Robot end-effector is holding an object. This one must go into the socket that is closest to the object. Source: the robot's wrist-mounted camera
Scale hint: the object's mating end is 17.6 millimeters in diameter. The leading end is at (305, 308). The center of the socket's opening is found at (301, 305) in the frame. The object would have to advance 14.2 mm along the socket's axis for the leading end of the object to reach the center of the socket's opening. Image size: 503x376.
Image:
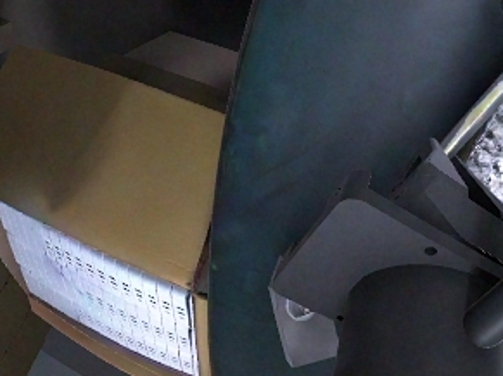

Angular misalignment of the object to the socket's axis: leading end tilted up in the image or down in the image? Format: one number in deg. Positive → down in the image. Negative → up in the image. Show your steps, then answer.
Leading end at (305, 308)
50 mm back along its center line: (336, 273)
If it were straight, that would be at (323, 316)
The difference has a component of 42.4 px up in the image
At about 1.51 px/mm, that's 42.4 / 1.51 = 28.1 mm
Its rear end leans asin(28.1 / 50) = 34° that way, so its leading end points down in the image
Final answer: 34

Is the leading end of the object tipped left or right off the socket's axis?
Left

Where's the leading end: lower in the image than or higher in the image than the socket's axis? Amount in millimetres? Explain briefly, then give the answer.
Leading end at (305, 308), socket at (301, 305)
Gap along the axis ≈ 14.2 mm
Pushed straight in, it lands at (301, 306)
Its miss has a component of 0.9 px down in the image
Scale that way ≈ 1.24 px/mm
Offset = 0.9 / 1.24 = 0.7 mm
Final answer: Lower, 0.7 mm
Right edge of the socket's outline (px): (313, 305)
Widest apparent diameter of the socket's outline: 26 px
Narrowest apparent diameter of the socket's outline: 25 px
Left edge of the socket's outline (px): (288, 305)
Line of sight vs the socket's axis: 14°
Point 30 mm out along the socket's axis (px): (310, 309)
